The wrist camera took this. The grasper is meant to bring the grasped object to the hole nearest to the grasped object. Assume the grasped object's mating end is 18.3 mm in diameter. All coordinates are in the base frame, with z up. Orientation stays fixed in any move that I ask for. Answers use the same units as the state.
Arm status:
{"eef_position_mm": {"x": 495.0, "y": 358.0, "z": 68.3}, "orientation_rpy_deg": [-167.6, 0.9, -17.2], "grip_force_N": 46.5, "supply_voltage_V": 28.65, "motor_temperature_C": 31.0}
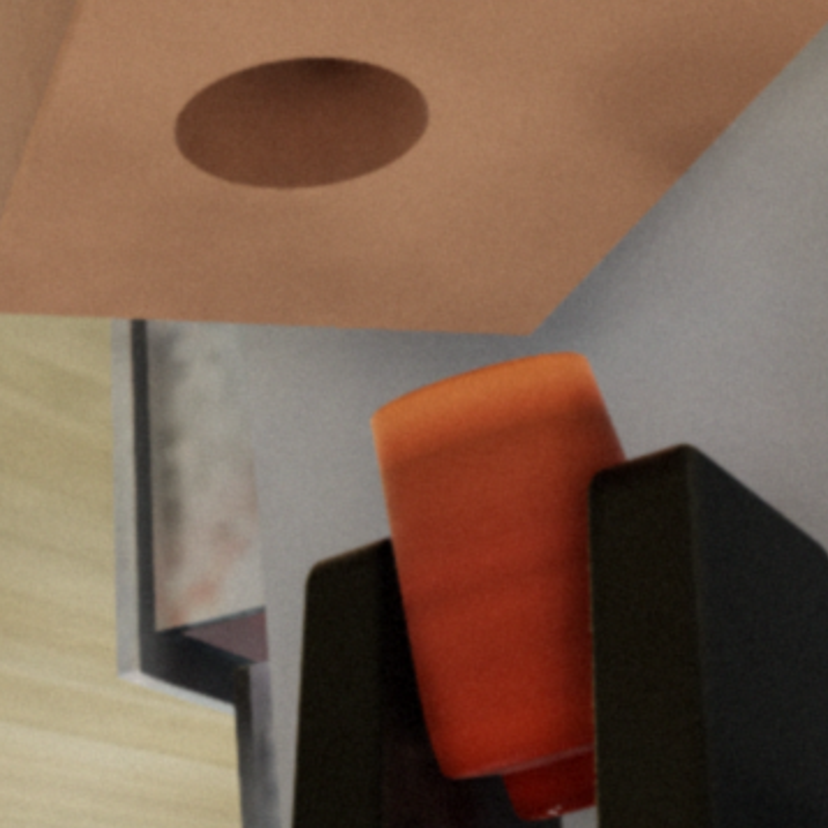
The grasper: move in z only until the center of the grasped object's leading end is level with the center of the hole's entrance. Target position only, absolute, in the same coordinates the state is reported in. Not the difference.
{"x": 495.0, "y": 358.0, "z": 46.6}
